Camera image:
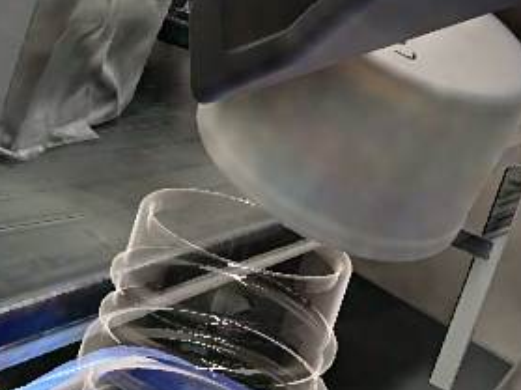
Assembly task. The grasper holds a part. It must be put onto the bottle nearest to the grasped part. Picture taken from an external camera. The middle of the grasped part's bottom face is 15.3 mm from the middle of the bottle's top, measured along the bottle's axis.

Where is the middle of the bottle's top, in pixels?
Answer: (248, 229)

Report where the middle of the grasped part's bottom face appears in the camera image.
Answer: (330, 161)

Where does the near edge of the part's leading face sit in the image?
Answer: (301, 237)

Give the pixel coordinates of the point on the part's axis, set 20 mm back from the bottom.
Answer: (393, 46)

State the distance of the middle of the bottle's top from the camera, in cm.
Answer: 16.9 cm

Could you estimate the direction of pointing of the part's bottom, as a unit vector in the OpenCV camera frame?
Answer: [-0.42, 0.80, 0.43]

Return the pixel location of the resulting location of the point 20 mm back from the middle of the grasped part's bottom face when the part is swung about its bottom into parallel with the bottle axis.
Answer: (377, 27)

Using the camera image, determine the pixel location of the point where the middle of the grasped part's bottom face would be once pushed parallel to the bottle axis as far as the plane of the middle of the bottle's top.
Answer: (296, 260)

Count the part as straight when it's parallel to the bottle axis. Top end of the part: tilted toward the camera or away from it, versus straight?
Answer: Toward

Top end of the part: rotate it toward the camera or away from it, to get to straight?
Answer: Away

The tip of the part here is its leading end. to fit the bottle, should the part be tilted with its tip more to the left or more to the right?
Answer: right

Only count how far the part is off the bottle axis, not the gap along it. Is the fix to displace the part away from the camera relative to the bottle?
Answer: Yes

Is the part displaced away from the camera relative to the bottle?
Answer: No
